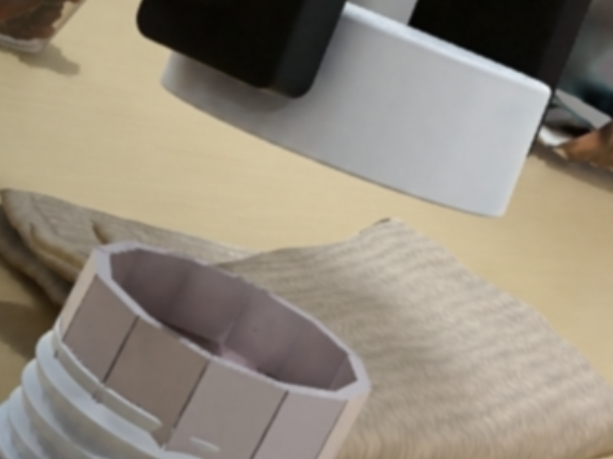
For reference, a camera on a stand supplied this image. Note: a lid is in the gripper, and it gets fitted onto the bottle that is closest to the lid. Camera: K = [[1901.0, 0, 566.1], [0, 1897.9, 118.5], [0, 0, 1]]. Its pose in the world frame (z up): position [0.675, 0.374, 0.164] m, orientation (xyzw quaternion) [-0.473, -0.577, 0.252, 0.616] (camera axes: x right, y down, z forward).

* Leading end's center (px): x=332, y=149
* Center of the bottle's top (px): x=234, y=316
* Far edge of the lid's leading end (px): x=341, y=135
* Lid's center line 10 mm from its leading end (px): x=363, y=72
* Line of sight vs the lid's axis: 84.7°
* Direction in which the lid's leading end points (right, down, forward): [-0.37, 0.93, 0.03]
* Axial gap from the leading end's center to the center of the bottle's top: 25 mm
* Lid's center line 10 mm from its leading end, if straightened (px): x=371, y=77
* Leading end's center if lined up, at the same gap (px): x=327, y=140
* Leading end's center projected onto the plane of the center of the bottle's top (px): x=238, y=328
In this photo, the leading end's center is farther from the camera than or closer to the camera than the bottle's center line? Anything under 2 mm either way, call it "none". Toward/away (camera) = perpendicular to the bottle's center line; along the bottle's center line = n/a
Closer
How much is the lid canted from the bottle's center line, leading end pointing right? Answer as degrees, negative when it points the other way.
5.9
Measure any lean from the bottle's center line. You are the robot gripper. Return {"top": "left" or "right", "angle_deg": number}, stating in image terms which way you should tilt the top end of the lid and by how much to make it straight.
{"top": "right", "angle_deg": 5.9}
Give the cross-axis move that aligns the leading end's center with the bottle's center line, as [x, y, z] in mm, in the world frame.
[-3.7, -0.4, 0.0]
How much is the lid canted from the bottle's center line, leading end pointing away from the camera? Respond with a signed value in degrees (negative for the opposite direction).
-5.3
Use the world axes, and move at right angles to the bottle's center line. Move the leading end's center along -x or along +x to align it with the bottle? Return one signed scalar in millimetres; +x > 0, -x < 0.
-4
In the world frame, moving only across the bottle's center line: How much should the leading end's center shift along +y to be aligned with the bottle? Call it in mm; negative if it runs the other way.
0
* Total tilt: 7.9°
